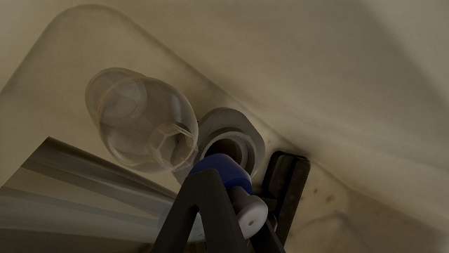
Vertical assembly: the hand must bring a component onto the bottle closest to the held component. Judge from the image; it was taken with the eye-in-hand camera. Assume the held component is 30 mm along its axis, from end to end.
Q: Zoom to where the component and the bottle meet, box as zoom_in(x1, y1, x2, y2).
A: zoom_in(160, 83, 330, 253)
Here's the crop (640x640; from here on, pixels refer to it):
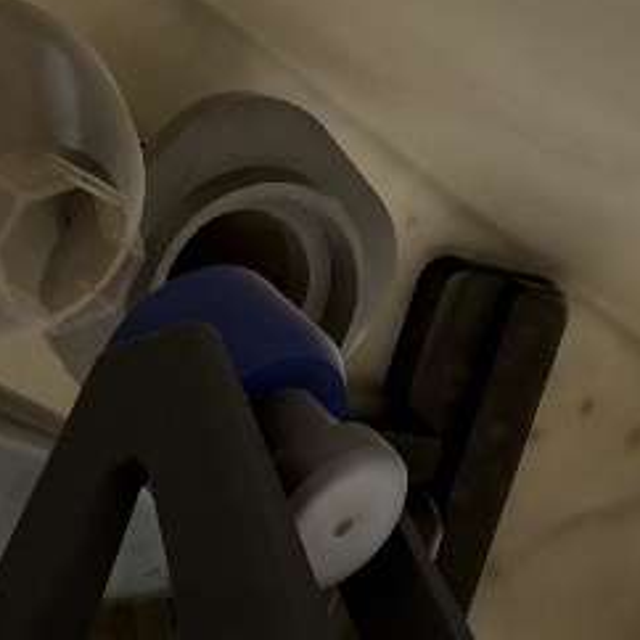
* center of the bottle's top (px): (69, 256)
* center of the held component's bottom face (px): (191, 361)
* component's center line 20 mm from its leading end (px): (286, 465)
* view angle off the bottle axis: 26 degrees
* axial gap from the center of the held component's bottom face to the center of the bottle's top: 17.4 mm
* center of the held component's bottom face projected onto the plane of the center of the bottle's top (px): (136, 313)
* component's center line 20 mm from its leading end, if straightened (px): (270, 430)
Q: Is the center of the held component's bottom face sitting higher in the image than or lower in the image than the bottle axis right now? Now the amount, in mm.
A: 9.4 mm lower
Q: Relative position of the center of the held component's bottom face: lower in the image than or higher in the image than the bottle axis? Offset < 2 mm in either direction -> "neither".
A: lower
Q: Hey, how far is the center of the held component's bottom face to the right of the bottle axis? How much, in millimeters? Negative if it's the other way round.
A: 8.8
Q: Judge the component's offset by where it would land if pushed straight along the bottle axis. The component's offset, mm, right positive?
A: 8.8 mm
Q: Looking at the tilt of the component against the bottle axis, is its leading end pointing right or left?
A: left
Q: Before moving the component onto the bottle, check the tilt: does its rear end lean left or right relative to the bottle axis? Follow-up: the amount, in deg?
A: 7 degrees right
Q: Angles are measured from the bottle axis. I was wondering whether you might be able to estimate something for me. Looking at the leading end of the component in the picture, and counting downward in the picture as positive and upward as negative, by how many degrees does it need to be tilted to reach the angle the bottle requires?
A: +14°
